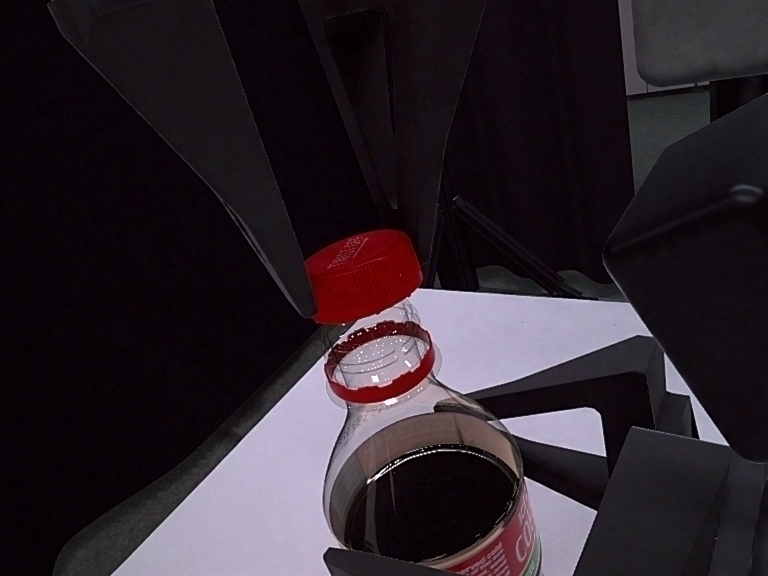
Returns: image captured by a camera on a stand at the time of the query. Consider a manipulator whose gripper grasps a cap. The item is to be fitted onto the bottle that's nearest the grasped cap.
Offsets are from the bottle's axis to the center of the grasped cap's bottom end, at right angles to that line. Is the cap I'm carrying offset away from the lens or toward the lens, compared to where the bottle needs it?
It's offset toward the lens.
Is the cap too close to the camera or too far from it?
Too close
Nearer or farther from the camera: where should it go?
farther
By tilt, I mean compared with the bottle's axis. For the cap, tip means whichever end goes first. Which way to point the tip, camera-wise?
Away from the camera.
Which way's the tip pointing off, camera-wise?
Toward the camera.
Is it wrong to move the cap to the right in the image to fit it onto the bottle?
Yes
